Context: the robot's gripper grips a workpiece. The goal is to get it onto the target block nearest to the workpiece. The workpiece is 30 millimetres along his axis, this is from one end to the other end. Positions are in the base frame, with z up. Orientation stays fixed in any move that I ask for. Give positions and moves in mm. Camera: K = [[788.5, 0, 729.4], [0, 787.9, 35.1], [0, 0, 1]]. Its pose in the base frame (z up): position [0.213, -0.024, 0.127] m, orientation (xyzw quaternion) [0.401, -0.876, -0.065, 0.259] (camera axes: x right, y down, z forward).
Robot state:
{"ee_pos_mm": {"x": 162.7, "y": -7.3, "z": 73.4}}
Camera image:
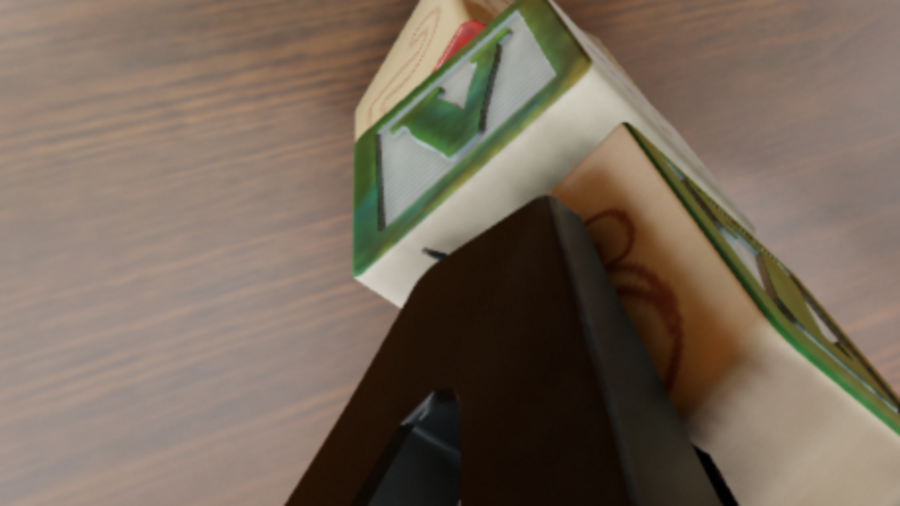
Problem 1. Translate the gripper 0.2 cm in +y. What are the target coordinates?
{"x": 162.7, "y": -5.3, "z": 73.4}
